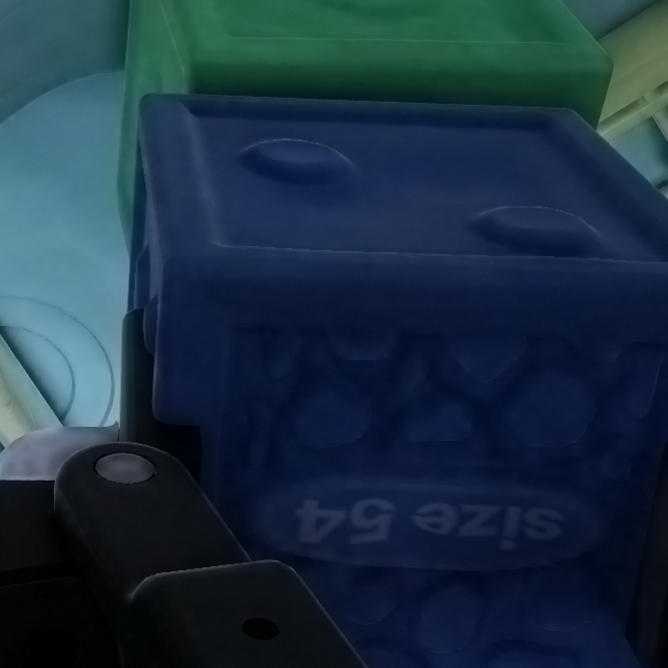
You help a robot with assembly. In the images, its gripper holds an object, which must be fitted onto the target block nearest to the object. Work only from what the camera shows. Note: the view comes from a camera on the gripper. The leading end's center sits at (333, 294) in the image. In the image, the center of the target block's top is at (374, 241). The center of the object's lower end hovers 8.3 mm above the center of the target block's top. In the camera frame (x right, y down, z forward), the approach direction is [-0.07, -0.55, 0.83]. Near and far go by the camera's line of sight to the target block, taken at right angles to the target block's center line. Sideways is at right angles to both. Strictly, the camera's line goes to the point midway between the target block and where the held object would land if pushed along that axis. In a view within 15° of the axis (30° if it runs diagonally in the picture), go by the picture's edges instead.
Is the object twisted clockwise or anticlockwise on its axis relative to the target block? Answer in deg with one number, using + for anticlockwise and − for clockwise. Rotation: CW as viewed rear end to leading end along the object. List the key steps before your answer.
Across its leading end, its midline runs from (127, 286) to (540, 302)
Matched to the target block, that would run from (127, 284) to (540, 304)
So it's rolled about 1° anticlockwise
Answer: 1
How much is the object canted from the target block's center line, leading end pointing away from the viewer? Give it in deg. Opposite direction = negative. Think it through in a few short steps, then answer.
If it were straight, the object would be seen about 38° from end-on
It's seen about 27° from end-on
Its rear end leans 38 - 27 = 11° toward the viewer, so its leading end points away from the viewer
Answer: 11
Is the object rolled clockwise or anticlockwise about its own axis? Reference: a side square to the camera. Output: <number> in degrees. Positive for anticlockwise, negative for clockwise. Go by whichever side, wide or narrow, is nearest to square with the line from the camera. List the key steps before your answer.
Across its leading end, its midline runs from (127, 286) to (540, 302)
Square to the camera, that would run from (140, 360) to (536, 224)
So it's rolled about 24° clockwise
Answer: -24
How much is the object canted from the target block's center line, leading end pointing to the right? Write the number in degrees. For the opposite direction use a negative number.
1
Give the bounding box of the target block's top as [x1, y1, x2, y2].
[155, 54, 623, 402]
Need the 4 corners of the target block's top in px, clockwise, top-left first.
(194, 54), (623, 57), (525, 398), (155, 402)
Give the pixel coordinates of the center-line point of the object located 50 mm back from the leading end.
(411, 508)
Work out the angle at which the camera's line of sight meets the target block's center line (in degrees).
37°
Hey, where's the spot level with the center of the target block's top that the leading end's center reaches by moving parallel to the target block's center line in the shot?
(318, 259)
